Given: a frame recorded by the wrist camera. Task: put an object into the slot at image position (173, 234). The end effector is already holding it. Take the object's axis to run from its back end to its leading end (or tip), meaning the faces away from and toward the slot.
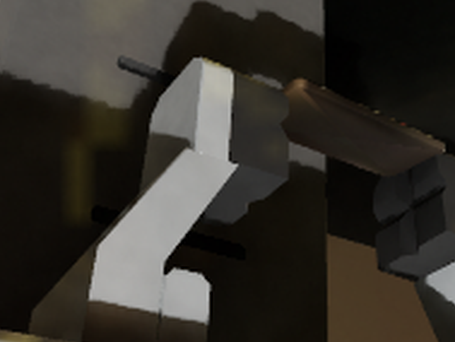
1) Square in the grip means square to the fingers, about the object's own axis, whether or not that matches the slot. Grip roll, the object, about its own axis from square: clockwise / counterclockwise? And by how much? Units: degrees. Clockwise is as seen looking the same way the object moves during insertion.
Clockwise, 1°
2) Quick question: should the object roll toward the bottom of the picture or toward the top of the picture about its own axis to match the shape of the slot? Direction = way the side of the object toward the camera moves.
Down
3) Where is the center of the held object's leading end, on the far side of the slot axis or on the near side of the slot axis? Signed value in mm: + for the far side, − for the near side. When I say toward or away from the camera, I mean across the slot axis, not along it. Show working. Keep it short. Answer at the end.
Leading end at (317, 149), slot at (173, 234)
Gap along the axis ≈ 30.4 mm
Pushed straight in, it lands at (221, 208)
Its miss has a component of 54.4 px to the far side
Scale that way ≈ 4.33 px/mm
Offset = 54.4 / 4.33 = 12.6 mm
Answer: 12.6
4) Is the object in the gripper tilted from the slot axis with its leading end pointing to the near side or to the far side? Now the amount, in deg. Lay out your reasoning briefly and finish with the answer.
Leading end at (317, 149)
10 mm back along its center line: (353, 128)
If it were straight, that would be at (355, 125)
The difference has a component of 3.4 px to the near side
At about 3.93 px/mm, that's 3.4 / 3.93 = 0.9 mm
Its back end leans asin(0.9 / 10) = 5° that way, so its leading end points to the far side
Answer: Far side, 5°
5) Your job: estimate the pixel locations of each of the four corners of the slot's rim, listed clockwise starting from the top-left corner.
(92, 203), (246, 246), (245, 261), (90, 220)
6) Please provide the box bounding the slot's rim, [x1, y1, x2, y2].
[90, 203, 246, 261]
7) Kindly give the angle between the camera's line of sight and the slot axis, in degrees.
35°
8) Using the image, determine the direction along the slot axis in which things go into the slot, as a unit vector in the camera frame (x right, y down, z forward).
[-0.64, 0.44, 0.63]
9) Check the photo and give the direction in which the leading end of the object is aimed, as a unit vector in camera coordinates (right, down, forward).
[-0.60, 0.39, 0.69]
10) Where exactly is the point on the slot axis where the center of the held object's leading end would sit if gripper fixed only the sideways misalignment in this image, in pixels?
(269, 173)
